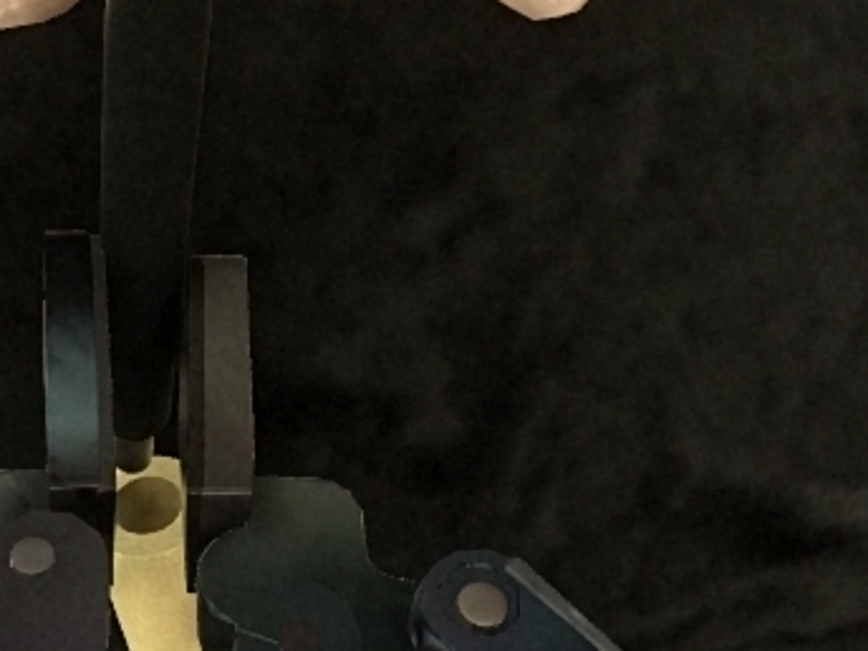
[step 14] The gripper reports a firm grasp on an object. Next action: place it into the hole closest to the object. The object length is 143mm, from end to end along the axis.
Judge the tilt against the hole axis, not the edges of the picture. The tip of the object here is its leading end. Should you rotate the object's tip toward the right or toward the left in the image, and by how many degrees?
Toward the right, 9°

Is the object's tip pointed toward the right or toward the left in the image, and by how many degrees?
Toward the left, 9°

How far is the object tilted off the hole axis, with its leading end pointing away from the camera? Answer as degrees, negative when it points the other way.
14

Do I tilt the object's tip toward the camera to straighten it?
Yes.

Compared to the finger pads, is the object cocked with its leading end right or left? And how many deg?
left, 1°

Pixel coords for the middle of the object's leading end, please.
[131, 455]

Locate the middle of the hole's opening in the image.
[146, 504]

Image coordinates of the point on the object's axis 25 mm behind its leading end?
[136, 359]

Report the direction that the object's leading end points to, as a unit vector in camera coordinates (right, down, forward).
[-0.10, 0.51, 0.85]

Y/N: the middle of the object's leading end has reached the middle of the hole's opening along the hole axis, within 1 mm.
no

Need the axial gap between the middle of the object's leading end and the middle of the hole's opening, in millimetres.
12 mm

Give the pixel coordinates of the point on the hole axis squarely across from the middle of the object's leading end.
[131, 452]

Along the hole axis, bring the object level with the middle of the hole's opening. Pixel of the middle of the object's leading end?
[146, 507]
